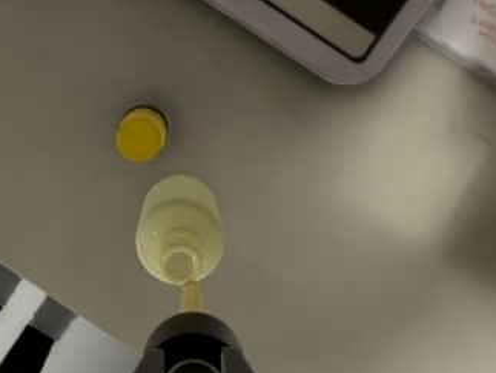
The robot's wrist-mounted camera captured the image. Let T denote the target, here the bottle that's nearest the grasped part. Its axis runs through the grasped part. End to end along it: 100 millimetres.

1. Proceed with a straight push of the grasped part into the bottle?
No. Tilt the grasped part's tail end 9 degrees further from the camera, pivoting on its leading end. Move the grasped part 3.9 mm to the left and 4.2 mm further from the camera. Then slide it straight in.
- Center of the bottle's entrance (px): [180, 265]
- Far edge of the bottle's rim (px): [180, 279]
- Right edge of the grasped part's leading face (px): [199, 285]
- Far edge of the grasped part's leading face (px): [191, 294]
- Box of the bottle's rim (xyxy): [166, 251, 194, 278]
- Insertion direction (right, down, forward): [-0.01, -0.10, 0.99]
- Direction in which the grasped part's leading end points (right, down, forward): [0.01, 0.05, 1.00]
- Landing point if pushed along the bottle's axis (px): [190, 254]
